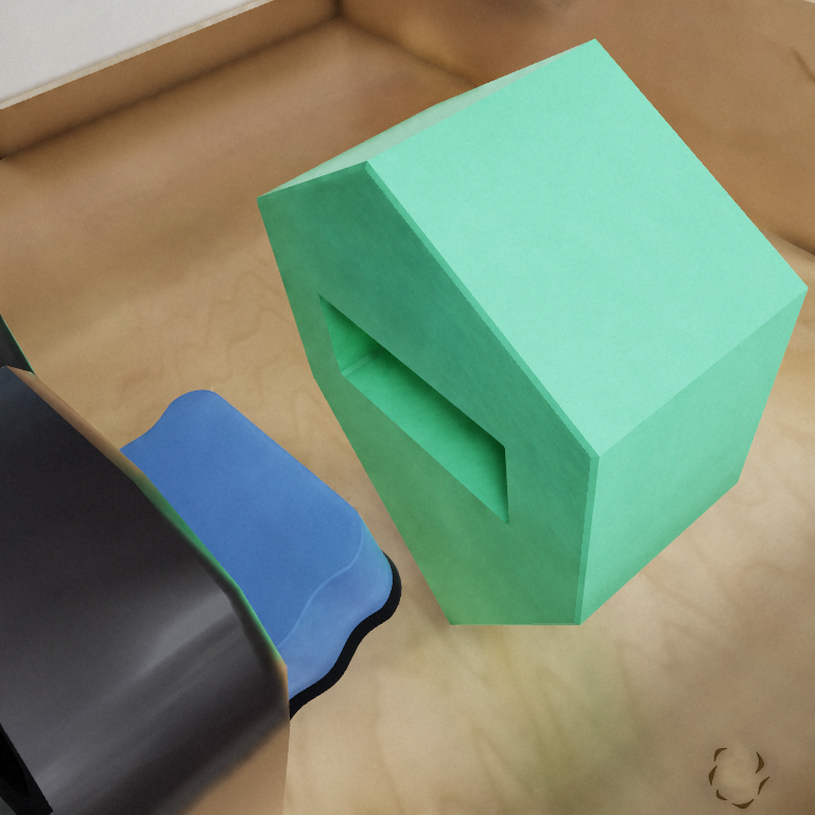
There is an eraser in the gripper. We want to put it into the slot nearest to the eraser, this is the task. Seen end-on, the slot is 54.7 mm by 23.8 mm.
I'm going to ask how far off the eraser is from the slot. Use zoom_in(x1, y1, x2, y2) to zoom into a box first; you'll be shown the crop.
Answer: zoom_in(190, 240, 620, 670)
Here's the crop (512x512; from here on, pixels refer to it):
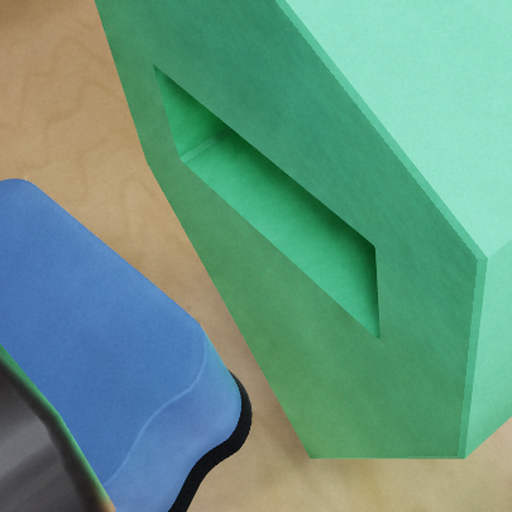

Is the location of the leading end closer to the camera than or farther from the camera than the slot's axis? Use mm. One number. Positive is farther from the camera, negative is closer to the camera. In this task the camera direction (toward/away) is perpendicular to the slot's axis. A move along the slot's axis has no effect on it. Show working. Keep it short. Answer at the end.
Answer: Leading end at (138, 279), slot at (260, 195)
Gap along the axis ≈ 24.0 mm
Pushed straight in, it lands at (261, 195)
Its miss has a component of 0.3 px closer to the camera
Scale that way ≈ 2.1 px/mm
Offset = 0.3 / 2.1 = 0.1 mm
Final answer: -0.1

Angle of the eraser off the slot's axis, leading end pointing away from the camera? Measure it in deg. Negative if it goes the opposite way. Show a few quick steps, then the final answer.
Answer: Leading end at (138, 279)
10 mm back along its center line: (91, 327)
If it were straight, that would be at (83, 317)
The difference has a component of 0.6 px farther from the camera
At about 0.74 px/mm, that's 0.6 / 0.74 = 0.8 mm
Its tail end leans asin(0.8 / 10) = 5° that way, so its leading end points closer to the camera
Final answer: -5

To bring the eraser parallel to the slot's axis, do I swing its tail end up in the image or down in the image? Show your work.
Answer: Leading end at (138, 279)
10 mm back along its center line: (91, 327)
If it were straight, that would be at (83, 317)
The difference has a component of 12.4 px down in the image
At about 6.71 px/mm, that's 12.4 / 6.71 = 1.8 mm
Its tail end leans asin(1.8 / 10) = 10° that way, so its leading end points up in the image
Final answer: up

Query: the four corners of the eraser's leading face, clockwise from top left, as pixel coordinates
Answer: (23, 170), (213, 329), (259, 394), (84, 243)

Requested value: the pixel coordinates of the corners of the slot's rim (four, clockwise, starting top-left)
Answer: (152, 62), (376, 247), (380, 341), (179, 159)

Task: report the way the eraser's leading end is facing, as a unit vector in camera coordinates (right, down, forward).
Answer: [0.68, -0.69, 0.25]
